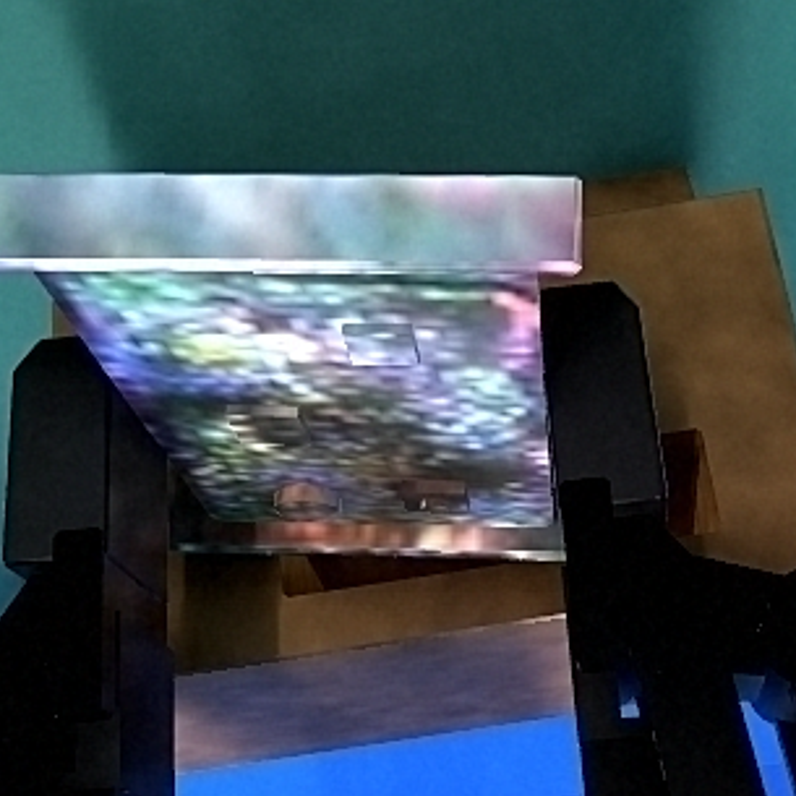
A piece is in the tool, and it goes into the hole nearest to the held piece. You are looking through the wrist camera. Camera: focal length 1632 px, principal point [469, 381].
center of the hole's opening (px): [494, 512]
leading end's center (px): [385, 505]
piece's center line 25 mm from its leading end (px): [352, 420]
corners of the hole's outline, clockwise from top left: [275, 494], [700, 427], [722, 530], [283, 598]
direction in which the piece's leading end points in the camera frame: [0.07, 0.37, 0.93]
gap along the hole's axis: 5.1 mm
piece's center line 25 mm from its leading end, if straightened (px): [345, 402]
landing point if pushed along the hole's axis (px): [392, 523]

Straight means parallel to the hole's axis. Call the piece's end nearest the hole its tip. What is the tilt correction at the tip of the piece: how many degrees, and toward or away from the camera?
4.2° toward the camera

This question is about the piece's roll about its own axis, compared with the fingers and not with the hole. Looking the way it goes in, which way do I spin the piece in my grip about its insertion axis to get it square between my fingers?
Counterclockwise

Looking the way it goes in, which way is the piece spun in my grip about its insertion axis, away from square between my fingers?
Clockwise

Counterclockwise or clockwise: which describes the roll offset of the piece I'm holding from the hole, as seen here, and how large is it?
Clockwise, 10.0°.

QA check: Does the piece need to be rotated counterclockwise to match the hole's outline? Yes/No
Yes
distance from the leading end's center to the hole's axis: 10.8 mm
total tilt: 4.2 degrees
